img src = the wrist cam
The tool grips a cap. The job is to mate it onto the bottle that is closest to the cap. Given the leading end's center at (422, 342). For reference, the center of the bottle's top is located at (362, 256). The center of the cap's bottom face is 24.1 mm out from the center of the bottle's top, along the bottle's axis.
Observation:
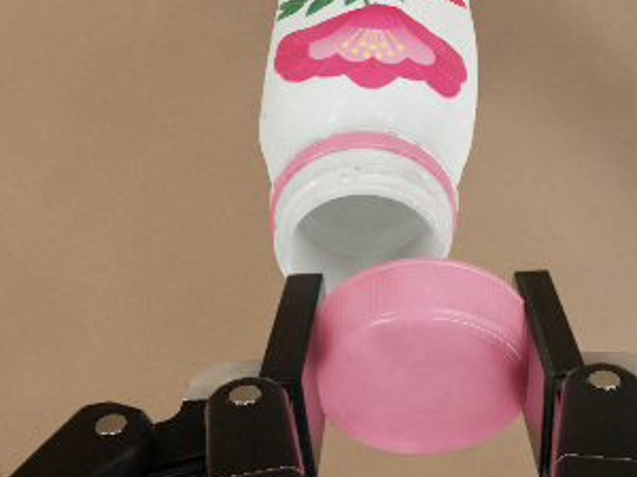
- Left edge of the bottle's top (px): (278, 258)
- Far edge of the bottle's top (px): (366, 316)
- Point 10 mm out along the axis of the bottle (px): (362, 289)
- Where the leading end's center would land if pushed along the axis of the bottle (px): (416, 257)
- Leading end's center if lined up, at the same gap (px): (362, 341)
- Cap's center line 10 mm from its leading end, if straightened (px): (425, 383)

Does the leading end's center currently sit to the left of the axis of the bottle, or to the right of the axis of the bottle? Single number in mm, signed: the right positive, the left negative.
11.0

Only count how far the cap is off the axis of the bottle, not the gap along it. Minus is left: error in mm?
11.0 mm

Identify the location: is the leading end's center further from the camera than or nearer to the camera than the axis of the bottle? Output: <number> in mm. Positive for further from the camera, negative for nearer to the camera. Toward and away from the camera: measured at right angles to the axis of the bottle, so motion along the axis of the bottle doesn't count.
0.8

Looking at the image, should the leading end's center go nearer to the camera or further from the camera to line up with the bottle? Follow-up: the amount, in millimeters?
0.8 mm nearer

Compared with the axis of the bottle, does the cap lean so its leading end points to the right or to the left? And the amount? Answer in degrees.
1° right
